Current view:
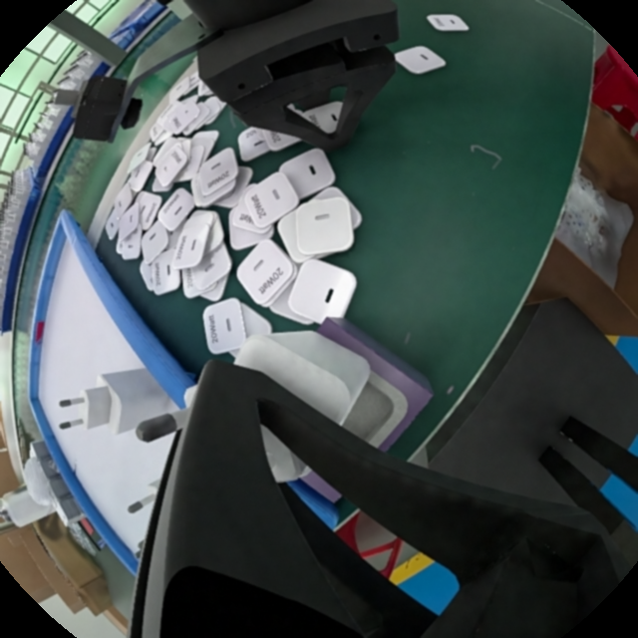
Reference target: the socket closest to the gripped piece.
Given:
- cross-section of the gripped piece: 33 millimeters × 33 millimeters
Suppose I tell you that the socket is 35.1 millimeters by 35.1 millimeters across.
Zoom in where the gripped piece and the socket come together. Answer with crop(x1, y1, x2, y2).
crop(160, 290, 440, 570)
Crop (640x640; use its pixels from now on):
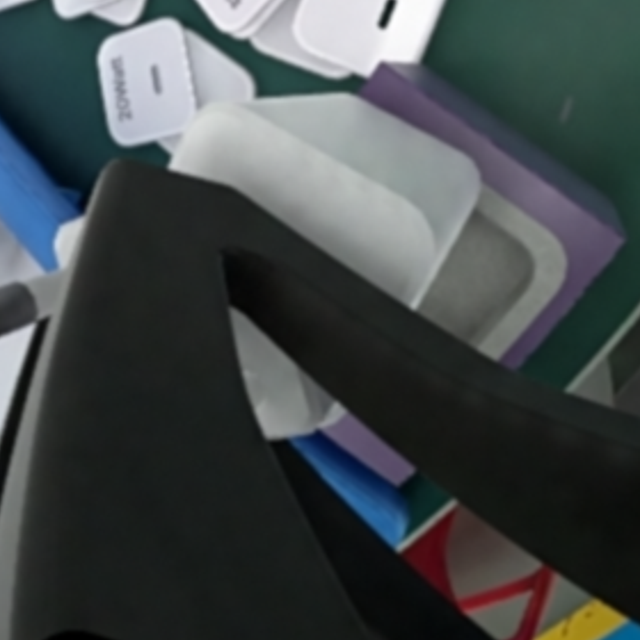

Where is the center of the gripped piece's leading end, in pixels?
(368,205)

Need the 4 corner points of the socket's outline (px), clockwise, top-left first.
(391,145), (550,262), (433,396), (290,286)

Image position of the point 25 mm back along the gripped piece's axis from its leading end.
(317,238)

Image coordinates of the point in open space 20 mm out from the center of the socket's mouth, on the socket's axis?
(384,317)

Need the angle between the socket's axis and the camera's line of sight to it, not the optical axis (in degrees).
22°

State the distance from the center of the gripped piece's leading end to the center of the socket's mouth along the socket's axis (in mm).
2 mm

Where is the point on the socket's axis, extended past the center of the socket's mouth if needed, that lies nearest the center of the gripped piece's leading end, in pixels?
(411,281)

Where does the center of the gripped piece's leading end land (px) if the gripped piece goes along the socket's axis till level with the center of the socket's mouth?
(371,203)

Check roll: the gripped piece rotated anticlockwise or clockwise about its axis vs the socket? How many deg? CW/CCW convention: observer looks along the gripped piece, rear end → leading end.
anticlockwise, 8°

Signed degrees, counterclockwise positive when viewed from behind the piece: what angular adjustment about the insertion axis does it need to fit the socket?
-8

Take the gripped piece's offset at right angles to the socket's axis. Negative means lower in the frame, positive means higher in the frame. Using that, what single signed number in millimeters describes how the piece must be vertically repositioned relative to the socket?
-14 mm

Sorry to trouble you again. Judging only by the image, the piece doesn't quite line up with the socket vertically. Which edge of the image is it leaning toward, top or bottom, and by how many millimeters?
Top, 14 mm

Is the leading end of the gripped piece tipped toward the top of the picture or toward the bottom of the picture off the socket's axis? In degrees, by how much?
0°

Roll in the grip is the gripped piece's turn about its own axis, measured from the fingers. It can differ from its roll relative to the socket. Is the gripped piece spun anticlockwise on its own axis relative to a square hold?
yes
